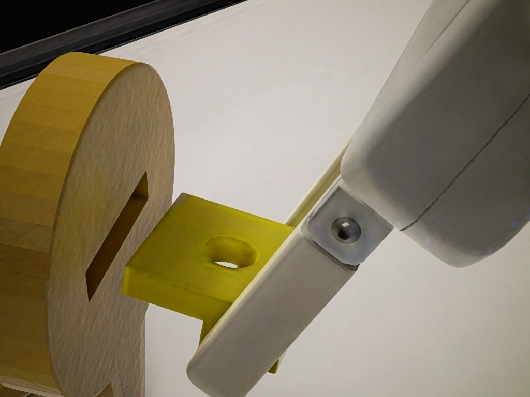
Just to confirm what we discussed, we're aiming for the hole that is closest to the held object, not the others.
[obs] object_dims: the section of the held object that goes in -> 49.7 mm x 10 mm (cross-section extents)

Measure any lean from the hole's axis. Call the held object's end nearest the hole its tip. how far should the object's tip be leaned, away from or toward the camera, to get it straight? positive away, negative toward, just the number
+3°
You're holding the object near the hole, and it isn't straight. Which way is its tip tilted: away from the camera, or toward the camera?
toward
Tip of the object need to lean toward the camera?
No
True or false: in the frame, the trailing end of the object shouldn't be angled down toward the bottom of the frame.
True
